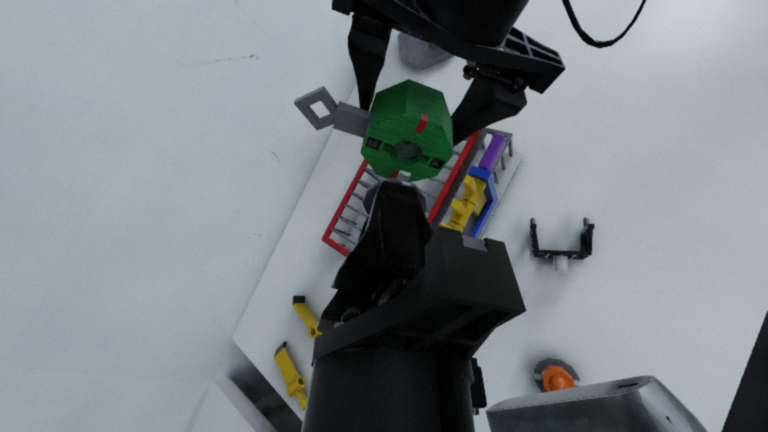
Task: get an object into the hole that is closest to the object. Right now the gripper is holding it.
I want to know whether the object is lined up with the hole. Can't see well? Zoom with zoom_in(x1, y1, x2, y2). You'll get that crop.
zoom_in(340, 120, 460, 240)
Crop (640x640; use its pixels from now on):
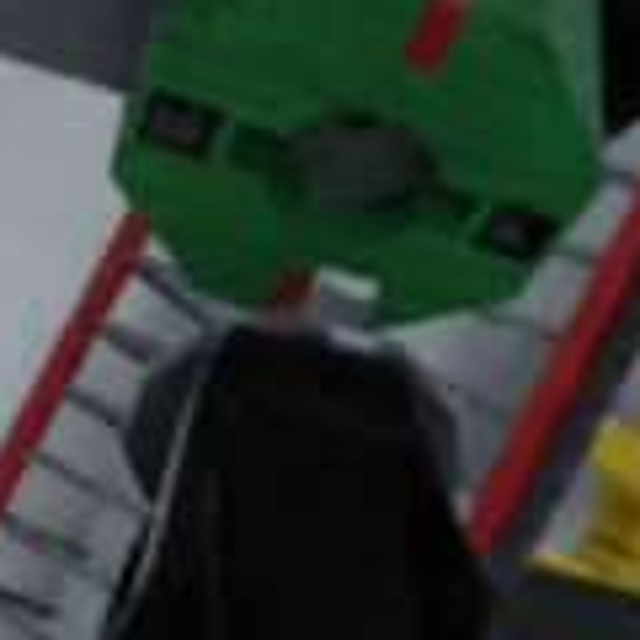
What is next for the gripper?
Tilt the object's back end 10° away from the camera, pivoting on its leading end. Shift the object 4.5 mm right and 4.3 mm away from the camera. Then guide it straight in.
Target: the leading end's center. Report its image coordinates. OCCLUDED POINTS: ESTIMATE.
[300, 369]
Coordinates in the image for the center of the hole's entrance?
[351, 179]
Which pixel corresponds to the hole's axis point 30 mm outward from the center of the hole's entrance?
[338, 342]
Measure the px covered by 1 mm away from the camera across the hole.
5.1
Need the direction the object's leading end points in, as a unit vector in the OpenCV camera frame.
[0.10, -0.74, 0.66]
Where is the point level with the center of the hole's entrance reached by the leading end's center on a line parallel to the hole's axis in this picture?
[321, 155]
